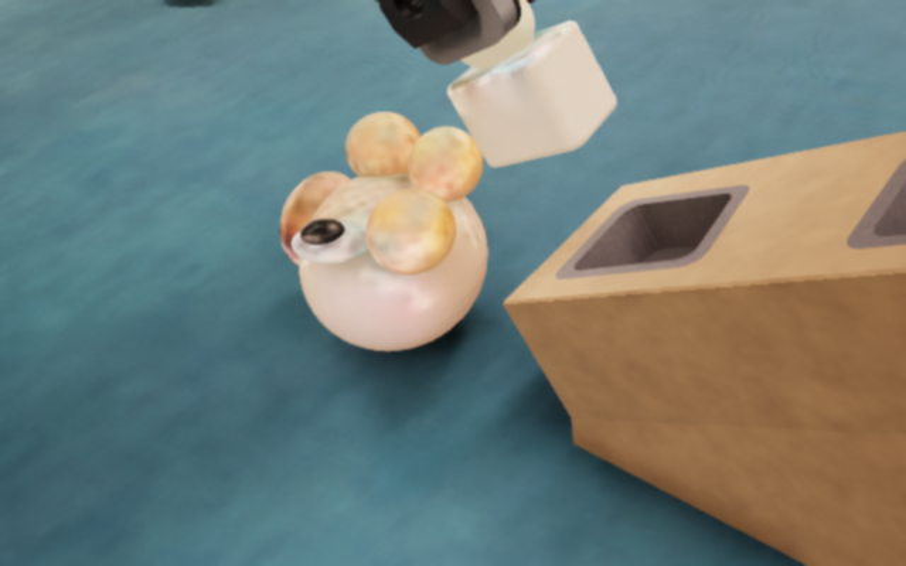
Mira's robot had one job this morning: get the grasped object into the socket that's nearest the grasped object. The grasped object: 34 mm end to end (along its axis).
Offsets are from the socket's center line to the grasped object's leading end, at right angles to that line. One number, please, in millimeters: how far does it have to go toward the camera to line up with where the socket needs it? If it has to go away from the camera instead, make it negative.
+17.4 mm

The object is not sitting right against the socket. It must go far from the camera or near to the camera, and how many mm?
Near to the camera, by 17.4 mm.

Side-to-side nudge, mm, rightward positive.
8.2 mm

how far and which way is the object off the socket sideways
8.2 mm left
